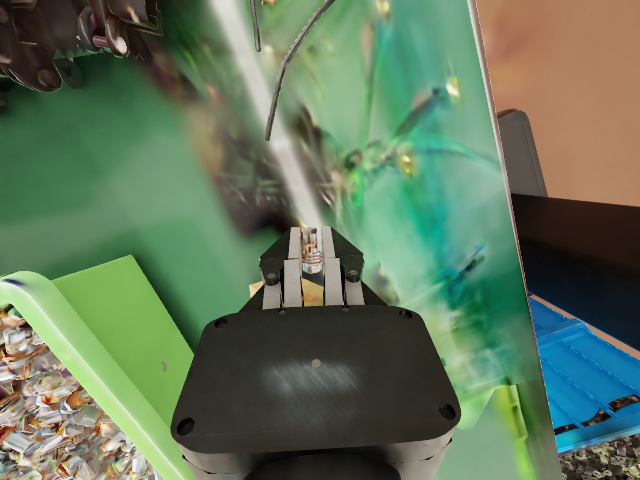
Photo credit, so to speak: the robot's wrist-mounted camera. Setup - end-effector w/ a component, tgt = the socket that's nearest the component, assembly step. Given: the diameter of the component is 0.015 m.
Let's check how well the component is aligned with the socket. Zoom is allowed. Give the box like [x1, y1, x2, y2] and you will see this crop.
[250, 230, 380, 360]
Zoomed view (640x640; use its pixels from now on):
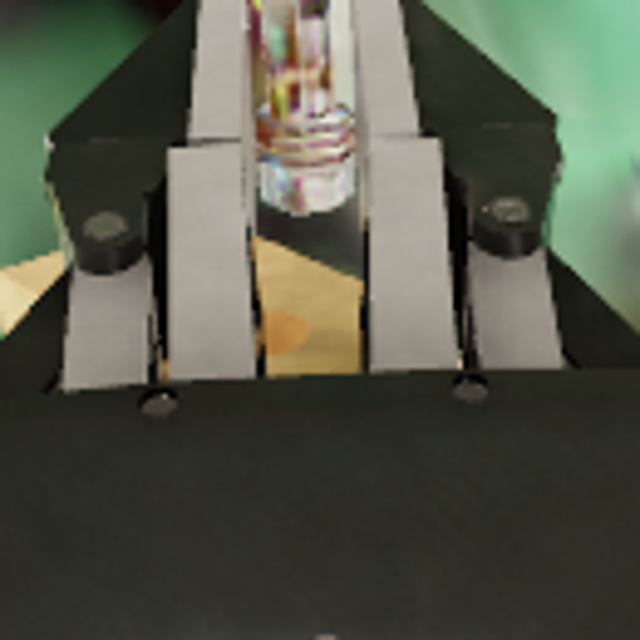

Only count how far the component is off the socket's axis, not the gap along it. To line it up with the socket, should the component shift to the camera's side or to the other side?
the other side

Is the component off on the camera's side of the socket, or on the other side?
the camera's side
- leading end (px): (307, 199)
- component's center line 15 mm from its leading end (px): (301, 100)
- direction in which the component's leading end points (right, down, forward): [0.05, 0.97, 0.24]
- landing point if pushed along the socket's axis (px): (317, 354)
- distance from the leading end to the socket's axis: 13 mm
